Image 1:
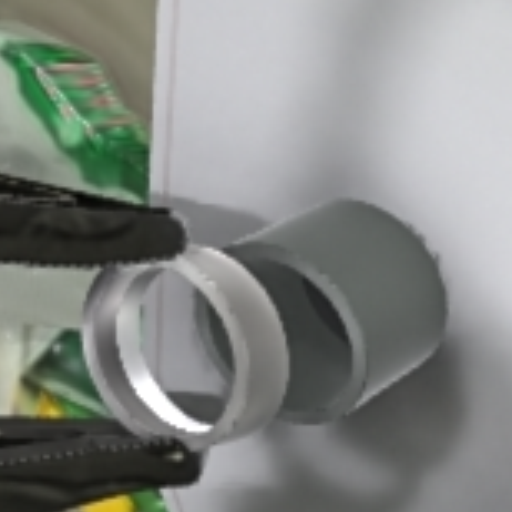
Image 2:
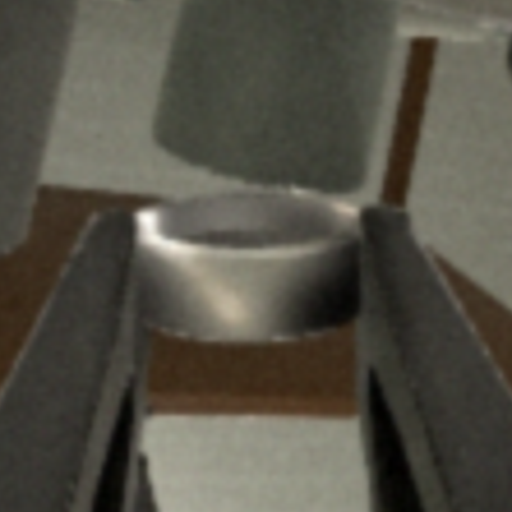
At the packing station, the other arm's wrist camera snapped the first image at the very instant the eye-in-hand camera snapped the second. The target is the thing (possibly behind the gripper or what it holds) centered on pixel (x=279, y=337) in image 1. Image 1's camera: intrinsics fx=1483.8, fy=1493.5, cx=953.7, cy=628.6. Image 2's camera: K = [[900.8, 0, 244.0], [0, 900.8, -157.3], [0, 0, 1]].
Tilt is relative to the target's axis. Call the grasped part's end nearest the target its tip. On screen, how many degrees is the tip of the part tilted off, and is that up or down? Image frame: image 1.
13°, down
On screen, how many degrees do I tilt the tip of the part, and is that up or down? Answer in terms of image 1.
13°, up
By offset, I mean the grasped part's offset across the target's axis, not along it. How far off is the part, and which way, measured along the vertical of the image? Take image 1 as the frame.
3.5 mm toward the top
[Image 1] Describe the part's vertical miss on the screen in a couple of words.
Too far up
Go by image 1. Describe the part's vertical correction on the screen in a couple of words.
Move it down
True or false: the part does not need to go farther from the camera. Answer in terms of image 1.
True
